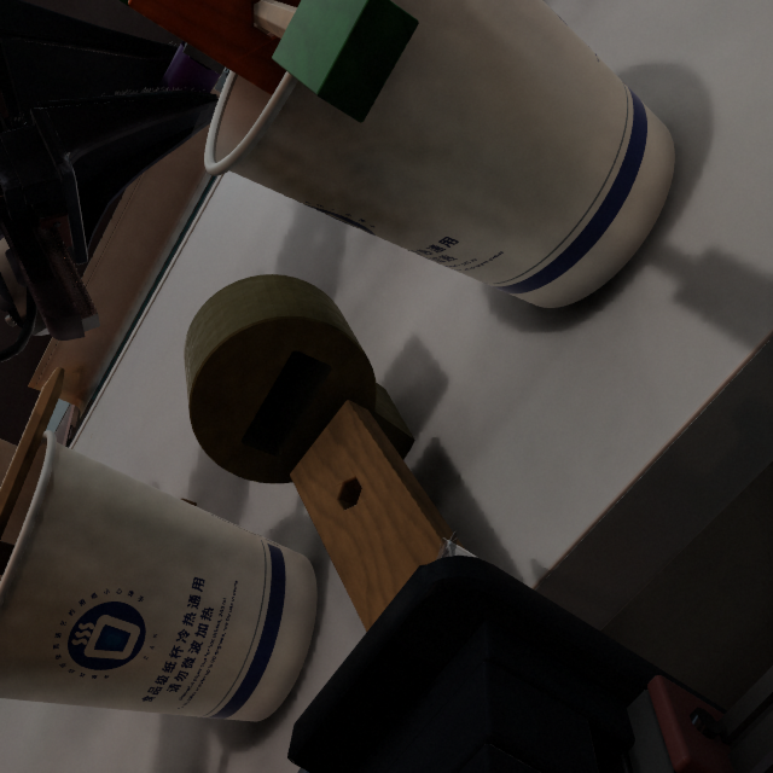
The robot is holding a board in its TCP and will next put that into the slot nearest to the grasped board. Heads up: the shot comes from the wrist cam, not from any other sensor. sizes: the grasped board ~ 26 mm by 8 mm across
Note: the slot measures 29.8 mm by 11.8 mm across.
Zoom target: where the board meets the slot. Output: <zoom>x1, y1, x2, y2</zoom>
<zoom>90, 230, 450, 590</zoom>
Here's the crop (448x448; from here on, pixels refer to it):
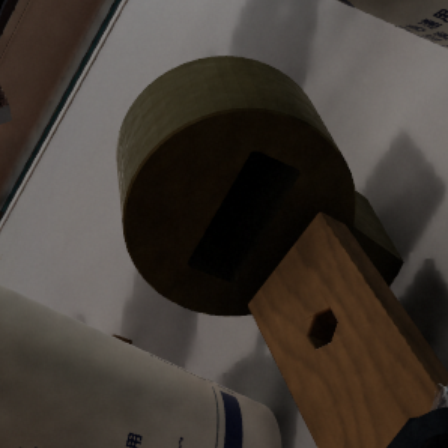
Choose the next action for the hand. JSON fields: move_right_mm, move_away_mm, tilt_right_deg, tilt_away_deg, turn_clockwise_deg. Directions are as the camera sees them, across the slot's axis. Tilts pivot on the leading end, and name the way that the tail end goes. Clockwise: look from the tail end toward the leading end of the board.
{"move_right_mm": -7.1, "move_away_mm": -10.0, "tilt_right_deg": -6, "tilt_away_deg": -7, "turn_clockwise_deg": -7}
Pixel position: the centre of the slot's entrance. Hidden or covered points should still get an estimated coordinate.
[243, 218]
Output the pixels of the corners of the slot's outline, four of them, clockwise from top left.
[253, 149], [302, 171], [234, 284], [185, 265]
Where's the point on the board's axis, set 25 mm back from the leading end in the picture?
[339, 338]
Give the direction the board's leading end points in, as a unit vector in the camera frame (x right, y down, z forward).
[-0.38, -0.51, 0.77]
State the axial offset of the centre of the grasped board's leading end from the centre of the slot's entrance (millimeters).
8
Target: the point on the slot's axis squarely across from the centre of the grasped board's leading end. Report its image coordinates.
[249, 237]
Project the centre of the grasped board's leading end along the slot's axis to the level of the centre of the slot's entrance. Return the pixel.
[288, 245]
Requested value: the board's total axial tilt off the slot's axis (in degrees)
9.5
